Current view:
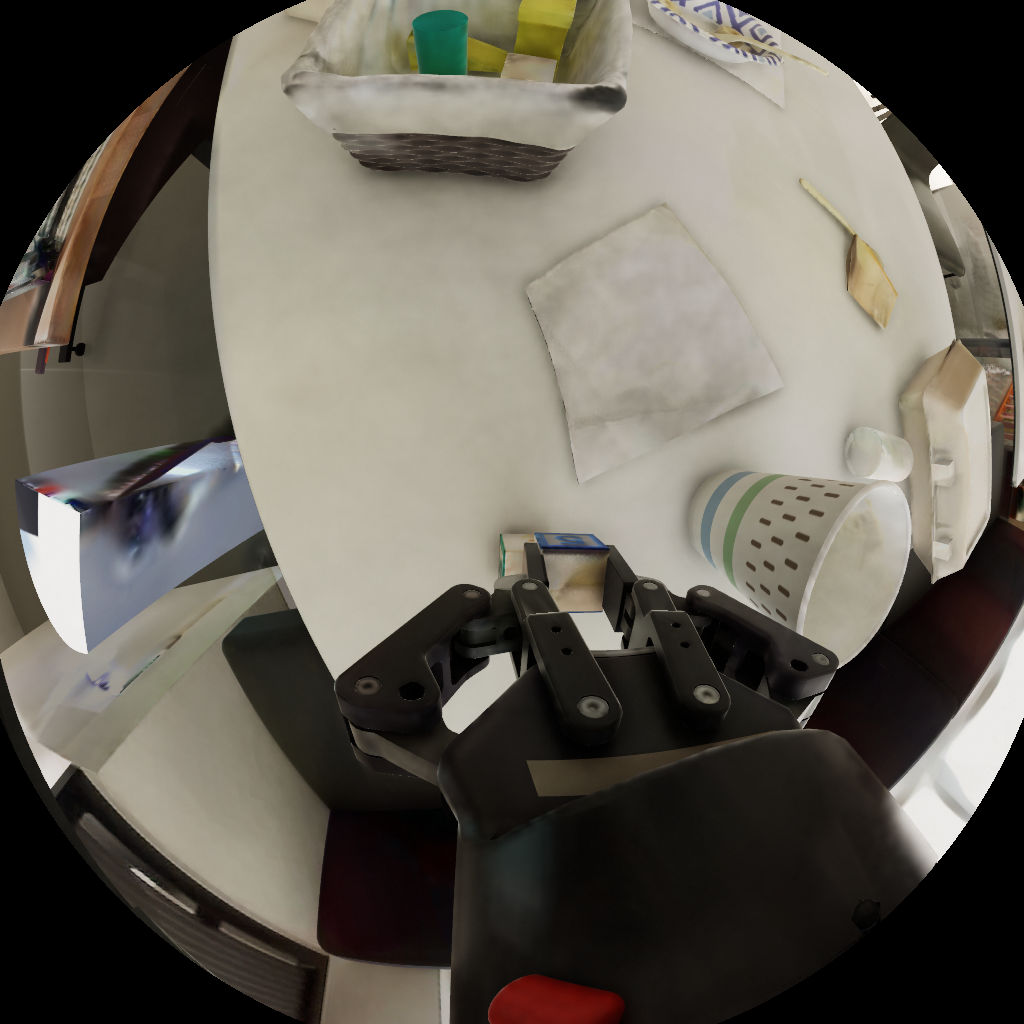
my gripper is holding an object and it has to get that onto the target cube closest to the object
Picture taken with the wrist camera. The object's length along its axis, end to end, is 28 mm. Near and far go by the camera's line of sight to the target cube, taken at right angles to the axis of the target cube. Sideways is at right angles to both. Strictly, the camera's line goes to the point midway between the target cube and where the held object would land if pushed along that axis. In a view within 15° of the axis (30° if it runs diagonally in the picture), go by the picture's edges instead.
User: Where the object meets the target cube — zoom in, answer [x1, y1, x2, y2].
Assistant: [490, 430, 680, 620]
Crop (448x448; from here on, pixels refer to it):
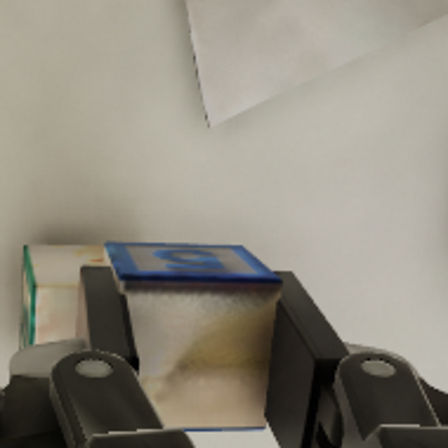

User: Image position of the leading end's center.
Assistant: [169, 311]

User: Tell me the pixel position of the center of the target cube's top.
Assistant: [97, 350]

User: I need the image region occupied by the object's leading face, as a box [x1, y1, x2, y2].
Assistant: [96, 240, 243, 377]

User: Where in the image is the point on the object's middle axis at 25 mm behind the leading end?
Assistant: [193, 351]

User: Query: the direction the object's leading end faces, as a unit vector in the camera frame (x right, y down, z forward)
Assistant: [-0.04, -0.15, 0.99]

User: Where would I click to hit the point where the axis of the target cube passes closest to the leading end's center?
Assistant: [100, 359]

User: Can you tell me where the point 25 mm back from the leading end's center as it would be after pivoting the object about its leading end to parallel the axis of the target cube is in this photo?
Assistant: [200, 363]

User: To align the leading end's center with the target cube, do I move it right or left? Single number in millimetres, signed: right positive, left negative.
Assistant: -16.8

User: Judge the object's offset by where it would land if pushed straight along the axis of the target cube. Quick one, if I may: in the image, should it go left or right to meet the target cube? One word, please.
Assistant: left

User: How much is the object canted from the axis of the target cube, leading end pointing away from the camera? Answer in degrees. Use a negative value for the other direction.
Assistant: 7

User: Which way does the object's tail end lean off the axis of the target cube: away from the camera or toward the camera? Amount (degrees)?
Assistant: toward, 7°

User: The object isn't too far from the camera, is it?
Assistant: No, it isn't.

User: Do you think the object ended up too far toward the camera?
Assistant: Yes

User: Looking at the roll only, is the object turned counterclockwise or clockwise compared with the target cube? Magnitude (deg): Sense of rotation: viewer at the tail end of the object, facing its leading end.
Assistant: 0°

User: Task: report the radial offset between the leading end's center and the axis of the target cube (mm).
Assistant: 17.2 mm
